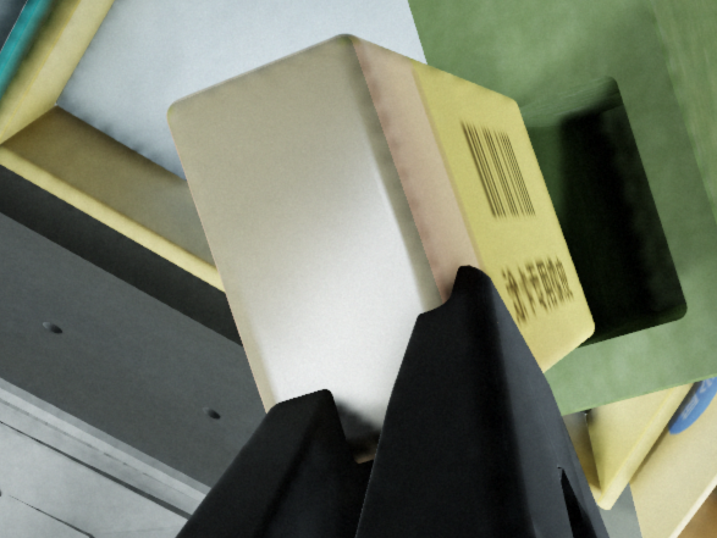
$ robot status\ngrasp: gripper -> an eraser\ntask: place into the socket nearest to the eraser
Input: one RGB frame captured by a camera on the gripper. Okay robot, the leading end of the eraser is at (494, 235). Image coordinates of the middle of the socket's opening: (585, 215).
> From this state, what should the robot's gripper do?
Tilt the eraser's back end 15 degrees further from the camera, pivoting on its leading end. Shift the eraser 3 mm nearer to the camera. Then push it straight in.
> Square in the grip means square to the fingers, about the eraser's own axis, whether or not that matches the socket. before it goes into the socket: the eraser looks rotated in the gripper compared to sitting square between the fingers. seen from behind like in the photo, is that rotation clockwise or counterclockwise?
counterclockwise
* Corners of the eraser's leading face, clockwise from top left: (392, 141), (515, 94), (599, 333), (474, 375)
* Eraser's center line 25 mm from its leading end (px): (431, 244)
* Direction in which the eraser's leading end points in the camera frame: [0.18, -0.03, 0.98]
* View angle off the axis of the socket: 23 degrees
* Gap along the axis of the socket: 18 mm
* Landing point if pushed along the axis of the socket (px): (565, 221)
